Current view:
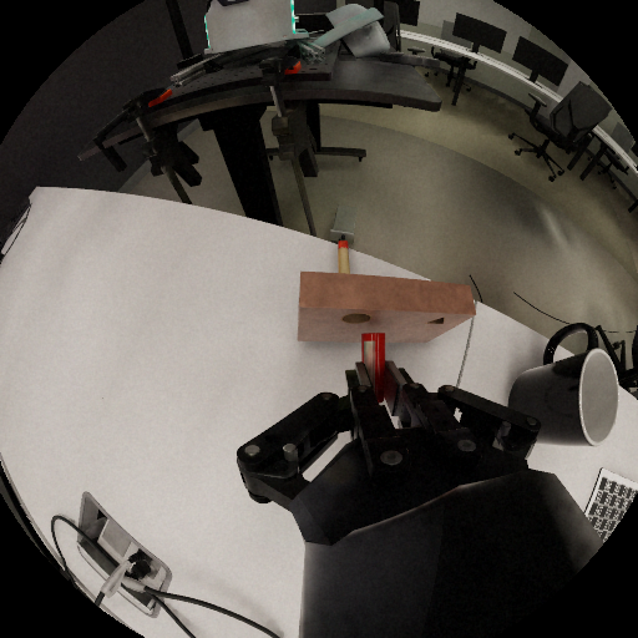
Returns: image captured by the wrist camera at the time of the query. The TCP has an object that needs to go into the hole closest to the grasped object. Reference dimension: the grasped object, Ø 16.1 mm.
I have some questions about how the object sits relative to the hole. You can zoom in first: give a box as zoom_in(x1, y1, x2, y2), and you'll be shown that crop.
zoom_in(320, 270, 450, 400)
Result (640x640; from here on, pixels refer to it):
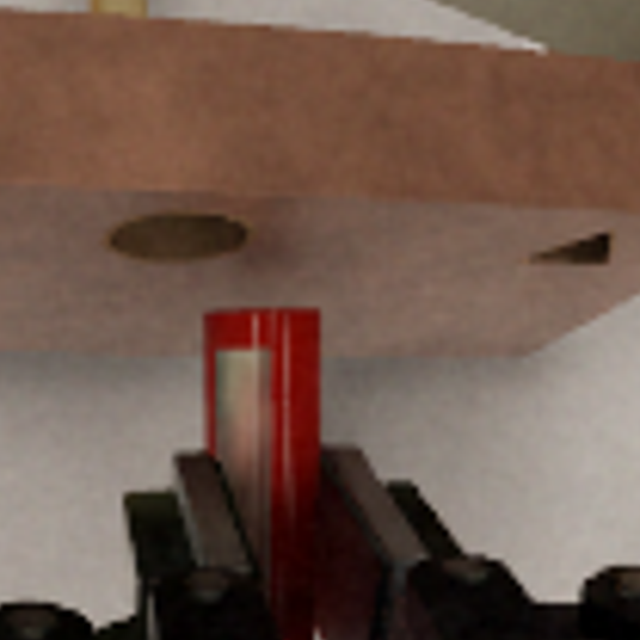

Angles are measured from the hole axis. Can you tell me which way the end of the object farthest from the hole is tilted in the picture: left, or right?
Left

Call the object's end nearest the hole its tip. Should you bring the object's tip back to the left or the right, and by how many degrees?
The left, 2°

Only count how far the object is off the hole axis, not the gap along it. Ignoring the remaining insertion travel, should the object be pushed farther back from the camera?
No.

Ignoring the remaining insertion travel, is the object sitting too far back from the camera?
Yes.

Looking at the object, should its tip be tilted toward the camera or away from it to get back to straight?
away

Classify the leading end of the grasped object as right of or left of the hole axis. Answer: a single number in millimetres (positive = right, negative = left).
10

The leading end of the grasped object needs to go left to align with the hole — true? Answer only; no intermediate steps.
yes
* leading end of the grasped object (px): (261, 310)
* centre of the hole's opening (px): (179, 238)
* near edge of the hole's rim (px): (175, 213)
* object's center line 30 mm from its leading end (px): (262, 531)
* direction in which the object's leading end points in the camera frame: [-0.01, -1.00, 0.08]
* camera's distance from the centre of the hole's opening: 15.9 cm
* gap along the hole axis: 7 mm
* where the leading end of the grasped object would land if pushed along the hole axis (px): (257, 260)
